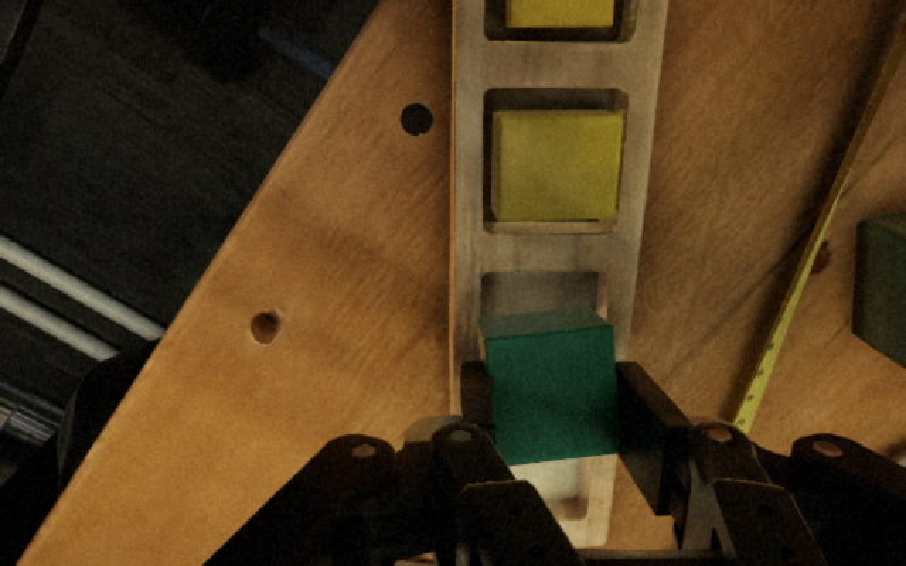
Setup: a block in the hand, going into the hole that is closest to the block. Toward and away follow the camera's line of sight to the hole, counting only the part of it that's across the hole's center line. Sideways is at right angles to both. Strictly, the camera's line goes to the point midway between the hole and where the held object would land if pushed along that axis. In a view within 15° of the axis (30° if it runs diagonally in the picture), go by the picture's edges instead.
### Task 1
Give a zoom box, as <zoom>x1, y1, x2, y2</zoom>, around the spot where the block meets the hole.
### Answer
<zoom>370, 180, 680, 490</zoom>
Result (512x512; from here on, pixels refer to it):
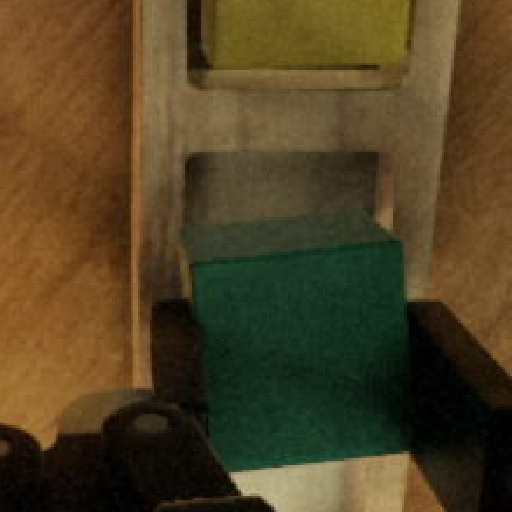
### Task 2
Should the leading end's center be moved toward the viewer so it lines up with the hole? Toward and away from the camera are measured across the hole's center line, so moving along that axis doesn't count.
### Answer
yes
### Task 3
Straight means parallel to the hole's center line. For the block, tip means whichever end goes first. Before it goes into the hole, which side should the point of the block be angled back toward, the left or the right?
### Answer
It should be angled back toward the right.
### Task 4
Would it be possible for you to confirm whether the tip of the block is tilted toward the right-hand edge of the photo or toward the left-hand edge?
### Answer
It is tilted toward the left-hand edge.
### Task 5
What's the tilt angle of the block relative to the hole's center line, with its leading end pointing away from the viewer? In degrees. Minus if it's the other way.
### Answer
+10
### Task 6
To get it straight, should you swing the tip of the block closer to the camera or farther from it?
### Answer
closer
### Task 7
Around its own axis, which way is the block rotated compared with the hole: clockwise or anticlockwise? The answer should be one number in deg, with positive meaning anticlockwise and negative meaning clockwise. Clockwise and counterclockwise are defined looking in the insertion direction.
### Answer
+6
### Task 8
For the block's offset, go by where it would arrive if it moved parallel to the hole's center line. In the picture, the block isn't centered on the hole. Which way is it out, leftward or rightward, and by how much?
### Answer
Leftward, 4.9 mm
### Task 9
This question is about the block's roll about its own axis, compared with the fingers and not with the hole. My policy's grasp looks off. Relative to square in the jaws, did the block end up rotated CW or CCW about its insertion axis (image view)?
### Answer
CCW
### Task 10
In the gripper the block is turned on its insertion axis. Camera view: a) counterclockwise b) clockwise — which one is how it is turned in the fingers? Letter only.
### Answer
a
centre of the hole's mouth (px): (285, 254)
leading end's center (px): (277, 312)
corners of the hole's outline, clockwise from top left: (183, 151), (400, 150), (380, 348), (178, 350)
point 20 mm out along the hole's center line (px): (307, 306)
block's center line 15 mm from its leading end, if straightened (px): (293, 358)
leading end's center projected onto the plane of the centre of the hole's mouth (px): (267, 283)
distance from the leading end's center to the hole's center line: 6.6 mm
